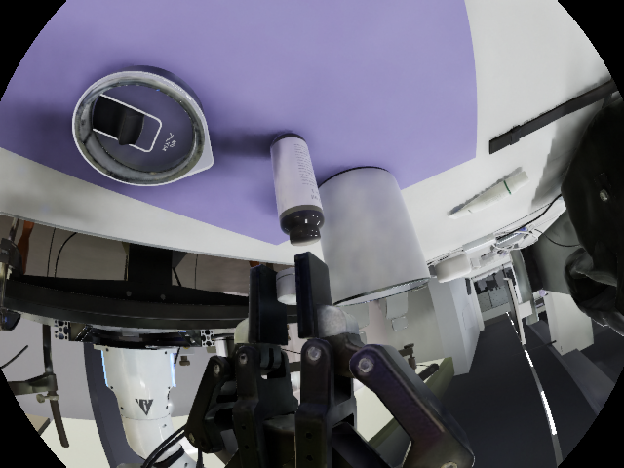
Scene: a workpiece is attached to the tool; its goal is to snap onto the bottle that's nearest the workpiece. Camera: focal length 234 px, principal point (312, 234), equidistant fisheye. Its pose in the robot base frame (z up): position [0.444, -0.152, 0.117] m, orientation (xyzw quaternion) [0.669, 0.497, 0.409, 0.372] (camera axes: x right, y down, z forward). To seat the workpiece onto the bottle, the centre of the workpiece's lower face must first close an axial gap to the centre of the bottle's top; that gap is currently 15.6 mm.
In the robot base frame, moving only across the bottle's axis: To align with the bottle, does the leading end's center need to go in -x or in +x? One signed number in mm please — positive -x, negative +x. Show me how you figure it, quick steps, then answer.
Move right ≈ 7.4 mm, along [0.17, 0.99, 0.00]
Move away from the camera ≈ -7.0 mm, along [0.99, -0.17, 0.00]
x: 7.4 × 0.17 + -7.0 × 0.99 = -5.7 mm
Final answer: 5.7

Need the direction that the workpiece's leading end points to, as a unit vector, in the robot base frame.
[0.17, 0.06, -0.98]

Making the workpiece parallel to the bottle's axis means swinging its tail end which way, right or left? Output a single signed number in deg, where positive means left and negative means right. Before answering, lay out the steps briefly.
Leading end at (296, 275)
10 mm back along its center line: (298, 293)
If it were straight, that would be at (300, 293)
The difference has a component of 1.8 px left
At about 1.98 px/mm, that's 1.8 / 1.98 = 0.9 mm
Its tail end leans asin(0.9 / 10) = 5° that way, so its leading end points right
Final answer: -5

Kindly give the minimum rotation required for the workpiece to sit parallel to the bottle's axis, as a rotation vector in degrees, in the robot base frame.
[-4, 10, 0]

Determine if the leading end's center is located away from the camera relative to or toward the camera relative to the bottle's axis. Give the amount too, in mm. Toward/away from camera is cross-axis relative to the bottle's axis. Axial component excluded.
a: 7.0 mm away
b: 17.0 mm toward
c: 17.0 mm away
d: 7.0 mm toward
a

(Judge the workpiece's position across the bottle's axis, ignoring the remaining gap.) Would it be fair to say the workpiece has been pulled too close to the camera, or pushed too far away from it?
pushed

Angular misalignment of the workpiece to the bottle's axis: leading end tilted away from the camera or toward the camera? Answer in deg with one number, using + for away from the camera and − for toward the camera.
9

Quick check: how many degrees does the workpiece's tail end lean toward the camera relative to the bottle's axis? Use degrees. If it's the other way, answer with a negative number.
9

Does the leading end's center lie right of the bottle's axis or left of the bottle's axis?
Left

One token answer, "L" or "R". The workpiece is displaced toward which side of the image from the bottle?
L
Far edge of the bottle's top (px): (306, 245)
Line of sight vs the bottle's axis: 68°
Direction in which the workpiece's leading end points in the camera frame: [-0.08, -0.84, 0.53]
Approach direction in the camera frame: [-0.18, -0.90, 0.39]
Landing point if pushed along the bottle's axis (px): (292, 247)
